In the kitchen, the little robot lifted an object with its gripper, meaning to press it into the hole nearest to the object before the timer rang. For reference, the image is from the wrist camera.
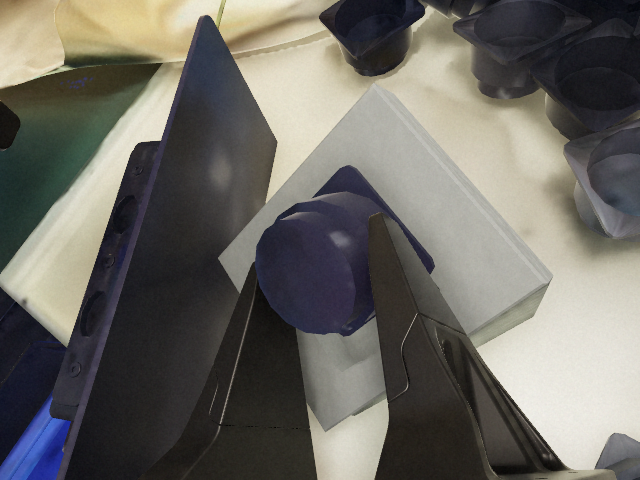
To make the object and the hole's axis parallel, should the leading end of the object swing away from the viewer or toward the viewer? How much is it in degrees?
0°
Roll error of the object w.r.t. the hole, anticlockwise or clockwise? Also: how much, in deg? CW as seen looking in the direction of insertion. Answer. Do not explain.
1° clockwise
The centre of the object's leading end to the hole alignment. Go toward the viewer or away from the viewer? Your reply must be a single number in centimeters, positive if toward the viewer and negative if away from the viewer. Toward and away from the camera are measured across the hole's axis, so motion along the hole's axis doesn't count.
-0.50
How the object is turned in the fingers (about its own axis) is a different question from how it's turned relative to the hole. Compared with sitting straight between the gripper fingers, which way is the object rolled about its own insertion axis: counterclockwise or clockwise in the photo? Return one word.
counterclockwise
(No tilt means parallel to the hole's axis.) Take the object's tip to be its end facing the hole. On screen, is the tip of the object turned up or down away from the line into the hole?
up
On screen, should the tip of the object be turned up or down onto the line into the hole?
down
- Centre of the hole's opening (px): (348, 281)
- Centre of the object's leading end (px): (348, 253)
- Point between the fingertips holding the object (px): (319, 244)
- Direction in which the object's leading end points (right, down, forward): [0.49, -0.20, 0.85]
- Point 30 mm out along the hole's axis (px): (298, 295)
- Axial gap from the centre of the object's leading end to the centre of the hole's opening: 0.48 cm
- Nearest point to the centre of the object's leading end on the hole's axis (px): (341, 283)
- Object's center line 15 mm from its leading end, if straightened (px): (324, 257)
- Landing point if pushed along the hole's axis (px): (354, 252)
